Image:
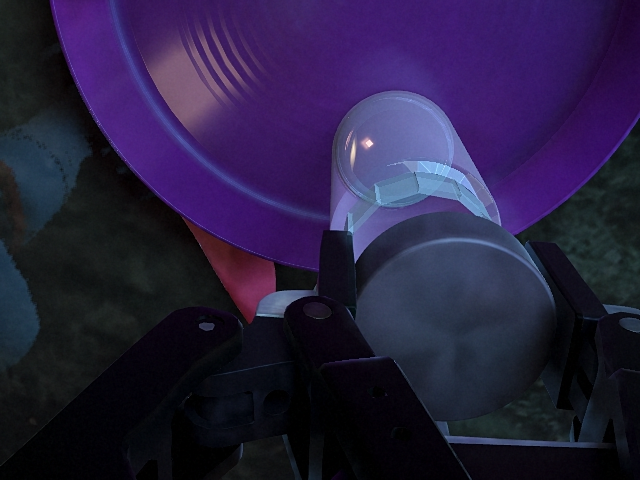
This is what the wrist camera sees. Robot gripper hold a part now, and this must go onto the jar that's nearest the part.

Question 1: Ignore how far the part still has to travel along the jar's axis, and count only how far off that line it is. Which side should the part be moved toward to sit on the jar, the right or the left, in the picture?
left
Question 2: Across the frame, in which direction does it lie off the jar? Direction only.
right
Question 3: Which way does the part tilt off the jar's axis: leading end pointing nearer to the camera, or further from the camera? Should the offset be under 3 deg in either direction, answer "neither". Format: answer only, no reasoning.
neither
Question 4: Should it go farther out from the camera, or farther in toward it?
Farther in toward the camera, 6 mm.
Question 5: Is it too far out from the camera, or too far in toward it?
Too far out from the camera, 6 mm.
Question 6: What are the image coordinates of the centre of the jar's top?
(420, 263)
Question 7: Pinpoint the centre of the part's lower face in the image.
(441, 301)
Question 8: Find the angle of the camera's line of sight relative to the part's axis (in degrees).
29
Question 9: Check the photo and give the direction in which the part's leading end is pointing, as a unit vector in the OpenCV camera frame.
[0.01, -0.38, 0.92]
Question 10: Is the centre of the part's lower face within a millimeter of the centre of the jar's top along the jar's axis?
No
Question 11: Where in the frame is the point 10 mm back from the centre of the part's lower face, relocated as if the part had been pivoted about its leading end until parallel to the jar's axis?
(447, 324)
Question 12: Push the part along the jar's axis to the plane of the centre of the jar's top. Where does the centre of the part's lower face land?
(436, 284)
